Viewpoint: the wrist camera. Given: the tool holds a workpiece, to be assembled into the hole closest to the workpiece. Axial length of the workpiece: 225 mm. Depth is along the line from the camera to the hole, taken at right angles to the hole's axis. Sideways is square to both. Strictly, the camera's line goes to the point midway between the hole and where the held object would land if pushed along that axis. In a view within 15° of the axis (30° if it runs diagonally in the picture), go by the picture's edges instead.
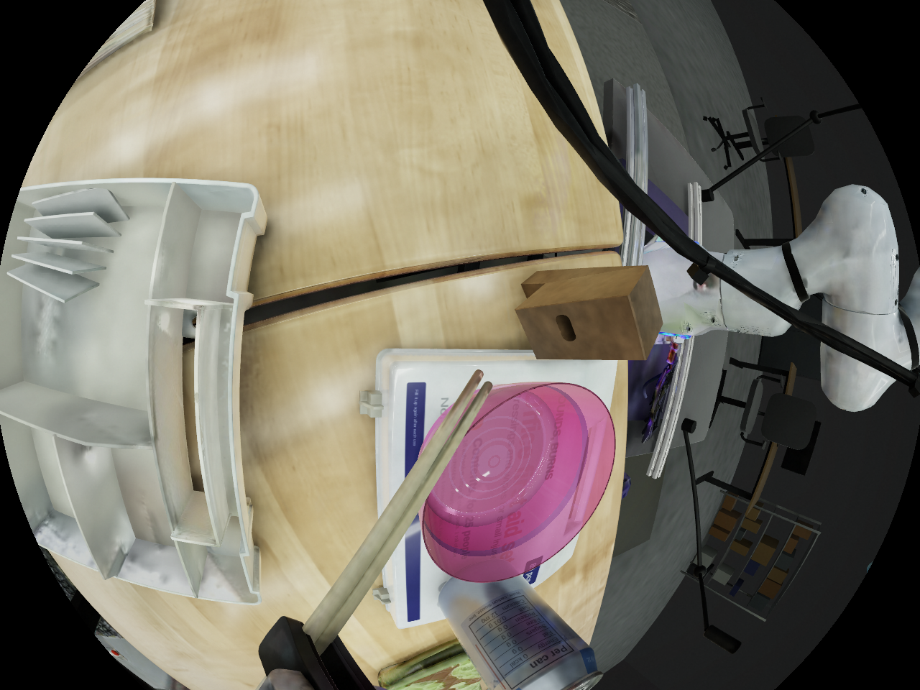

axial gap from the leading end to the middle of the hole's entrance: 52 mm
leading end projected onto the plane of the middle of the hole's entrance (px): (551, 313)

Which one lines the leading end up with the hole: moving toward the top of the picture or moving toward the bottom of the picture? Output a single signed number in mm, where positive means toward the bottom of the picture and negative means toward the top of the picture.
10

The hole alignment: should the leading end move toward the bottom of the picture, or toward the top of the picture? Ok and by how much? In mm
10 mm down
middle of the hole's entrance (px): (565, 328)
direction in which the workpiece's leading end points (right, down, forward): [0.49, -0.69, 0.54]
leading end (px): (485, 377)
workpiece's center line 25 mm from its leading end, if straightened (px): (441, 417)

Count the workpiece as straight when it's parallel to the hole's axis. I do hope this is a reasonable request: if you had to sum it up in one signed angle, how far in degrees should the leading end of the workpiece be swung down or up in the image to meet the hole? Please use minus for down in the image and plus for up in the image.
-14°
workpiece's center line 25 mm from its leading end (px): (454, 428)
